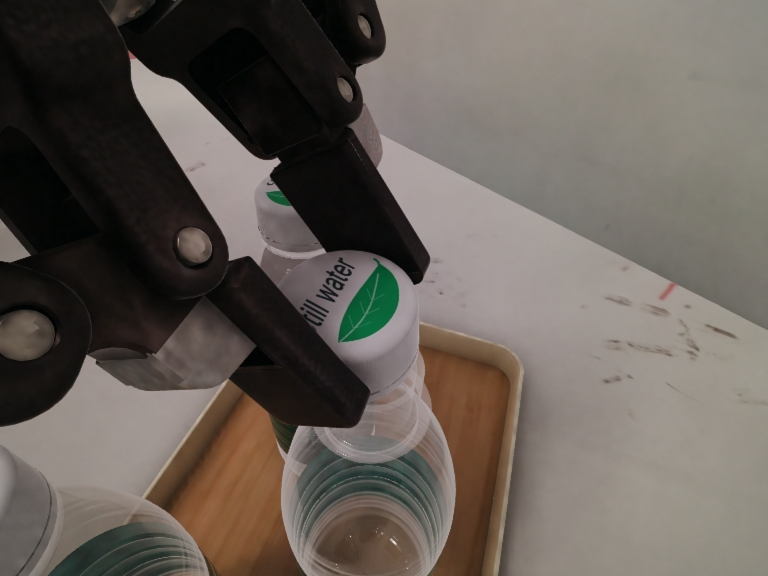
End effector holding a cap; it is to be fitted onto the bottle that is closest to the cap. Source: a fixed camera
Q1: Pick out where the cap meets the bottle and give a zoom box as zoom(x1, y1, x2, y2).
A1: zoom(210, 230, 490, 510)
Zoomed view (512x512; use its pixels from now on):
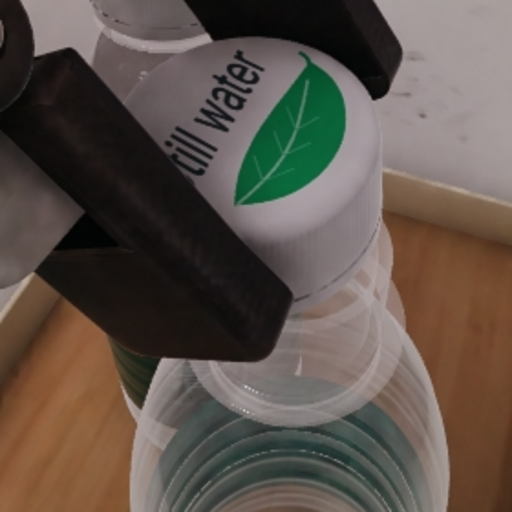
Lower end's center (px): [254, 207]
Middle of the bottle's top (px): [296, 247]
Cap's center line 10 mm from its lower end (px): [248, 158]
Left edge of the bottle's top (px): [198, 248]
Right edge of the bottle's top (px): [393, 245]
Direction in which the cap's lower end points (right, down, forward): [0.02, 0.67, 0.74]
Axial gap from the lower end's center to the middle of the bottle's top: 5 mm
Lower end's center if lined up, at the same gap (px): [297, 222]
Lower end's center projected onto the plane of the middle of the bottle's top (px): [255, 232]

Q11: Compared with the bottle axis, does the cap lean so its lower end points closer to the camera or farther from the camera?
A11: Farther

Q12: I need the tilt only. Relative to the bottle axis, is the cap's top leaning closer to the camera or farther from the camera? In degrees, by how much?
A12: 4 degrees closer

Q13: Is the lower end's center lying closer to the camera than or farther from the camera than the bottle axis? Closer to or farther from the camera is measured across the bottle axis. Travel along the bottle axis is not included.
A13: Farther

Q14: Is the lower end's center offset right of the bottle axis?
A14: No

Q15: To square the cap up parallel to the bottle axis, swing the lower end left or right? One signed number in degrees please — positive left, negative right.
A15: +3

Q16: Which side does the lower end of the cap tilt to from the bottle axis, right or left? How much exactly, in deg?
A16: 3 degrees right
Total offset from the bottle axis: 6 mm
